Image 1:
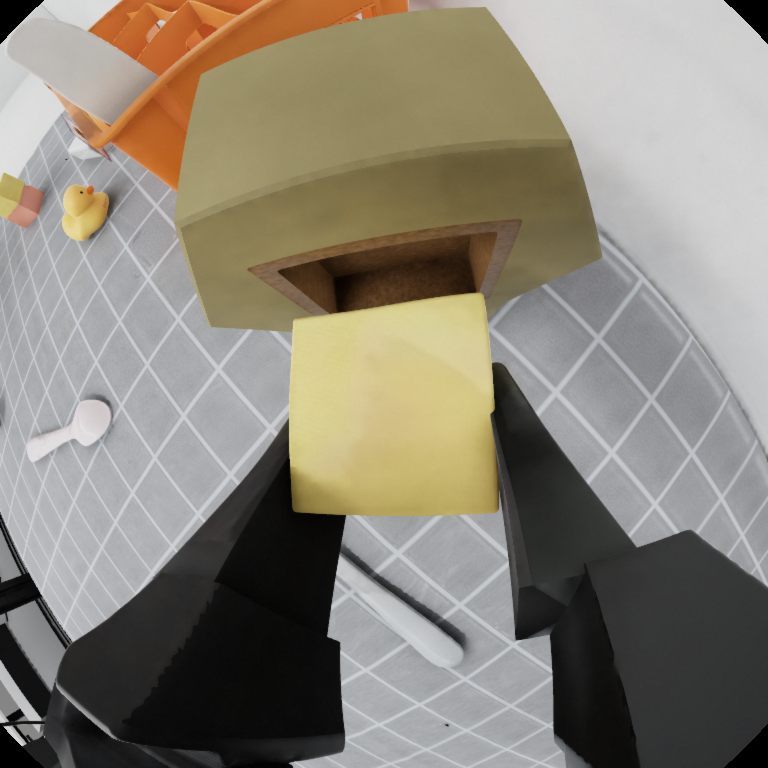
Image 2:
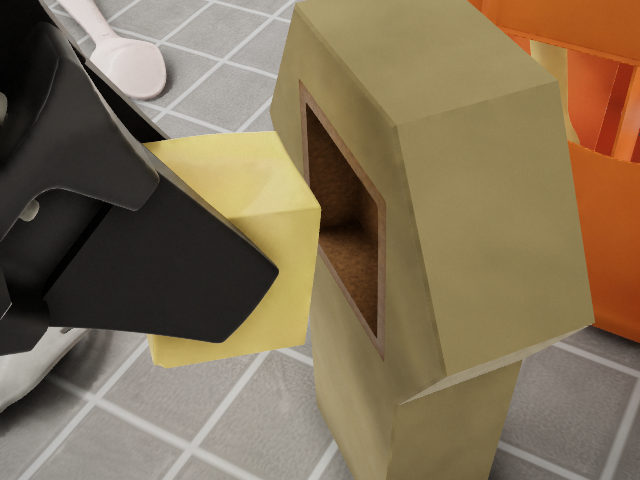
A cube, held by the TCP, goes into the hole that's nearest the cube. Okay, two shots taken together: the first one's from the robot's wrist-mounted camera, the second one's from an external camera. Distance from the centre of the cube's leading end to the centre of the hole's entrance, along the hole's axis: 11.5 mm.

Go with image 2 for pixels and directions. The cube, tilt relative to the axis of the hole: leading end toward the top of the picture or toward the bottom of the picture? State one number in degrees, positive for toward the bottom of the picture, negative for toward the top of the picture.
10

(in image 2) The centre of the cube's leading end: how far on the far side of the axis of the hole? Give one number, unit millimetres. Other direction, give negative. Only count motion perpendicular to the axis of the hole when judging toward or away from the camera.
0.5

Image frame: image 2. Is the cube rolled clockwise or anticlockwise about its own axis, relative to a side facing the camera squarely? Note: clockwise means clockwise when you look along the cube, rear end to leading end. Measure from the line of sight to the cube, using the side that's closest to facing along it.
clockwise

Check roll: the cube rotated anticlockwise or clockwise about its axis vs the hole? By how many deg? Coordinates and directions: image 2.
anticlockwise, 7°

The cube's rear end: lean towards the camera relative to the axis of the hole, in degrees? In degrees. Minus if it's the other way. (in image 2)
2

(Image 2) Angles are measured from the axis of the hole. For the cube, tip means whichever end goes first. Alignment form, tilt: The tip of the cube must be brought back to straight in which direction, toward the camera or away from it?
The tip must be brought back 2° toward the camera.
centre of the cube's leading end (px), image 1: (405, 334)
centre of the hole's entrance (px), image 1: (399, 284)
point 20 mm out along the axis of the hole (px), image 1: (414, 374)
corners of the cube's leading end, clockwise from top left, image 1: (292, 317), (486, 288), (487, 349), (358, 363)
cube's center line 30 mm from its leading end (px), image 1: (412, 479)
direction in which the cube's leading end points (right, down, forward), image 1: [-0.03, -0.98, 0.20]
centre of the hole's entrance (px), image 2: (341, 220)
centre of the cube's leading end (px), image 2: (294, 234)
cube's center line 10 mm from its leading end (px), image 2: (251, 239)
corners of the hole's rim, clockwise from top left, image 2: (305, 101), (379, 204), (377, 339), (312, 233)
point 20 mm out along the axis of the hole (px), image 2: (259, 245)
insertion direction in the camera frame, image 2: [0.92, -0.28, 0.26]
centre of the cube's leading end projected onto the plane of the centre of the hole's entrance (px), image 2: (340, 220)
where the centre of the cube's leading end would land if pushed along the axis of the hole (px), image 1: (397, 284)
